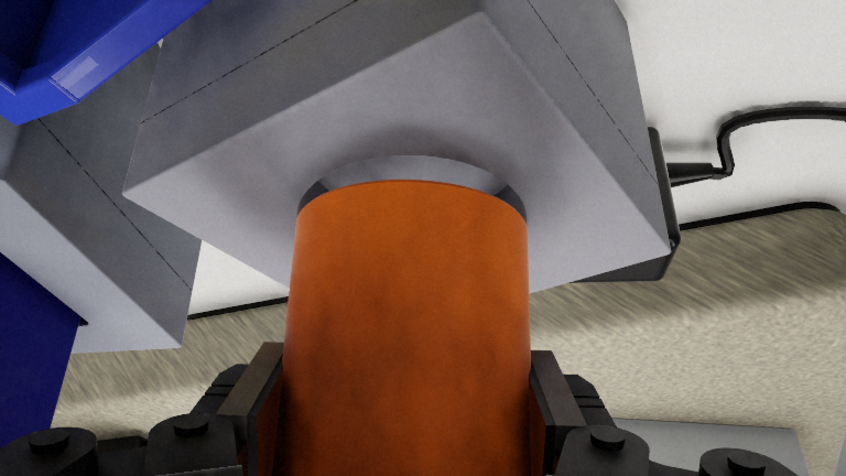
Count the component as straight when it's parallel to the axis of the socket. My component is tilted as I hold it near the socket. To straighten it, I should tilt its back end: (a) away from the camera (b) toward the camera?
b
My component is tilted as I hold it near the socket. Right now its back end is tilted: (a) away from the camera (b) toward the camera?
a
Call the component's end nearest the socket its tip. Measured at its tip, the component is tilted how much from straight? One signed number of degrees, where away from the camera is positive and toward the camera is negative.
-9°
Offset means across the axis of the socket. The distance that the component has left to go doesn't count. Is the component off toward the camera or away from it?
toward
